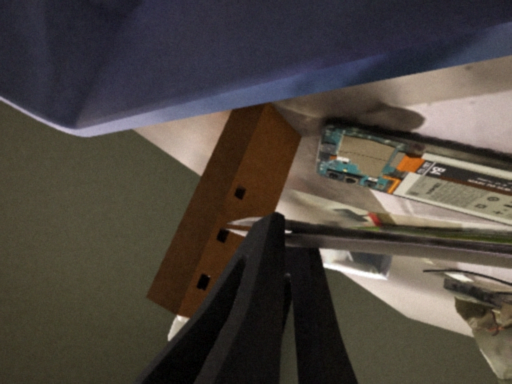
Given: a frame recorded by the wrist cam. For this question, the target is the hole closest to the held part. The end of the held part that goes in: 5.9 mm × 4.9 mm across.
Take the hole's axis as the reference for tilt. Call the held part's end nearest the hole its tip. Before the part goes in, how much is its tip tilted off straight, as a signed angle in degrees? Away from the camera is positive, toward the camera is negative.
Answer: +22°
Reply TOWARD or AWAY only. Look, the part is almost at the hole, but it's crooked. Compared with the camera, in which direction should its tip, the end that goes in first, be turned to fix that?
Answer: TOWARD
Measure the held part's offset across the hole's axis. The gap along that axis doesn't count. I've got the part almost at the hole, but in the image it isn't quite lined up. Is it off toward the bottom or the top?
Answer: top
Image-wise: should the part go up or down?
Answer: Down
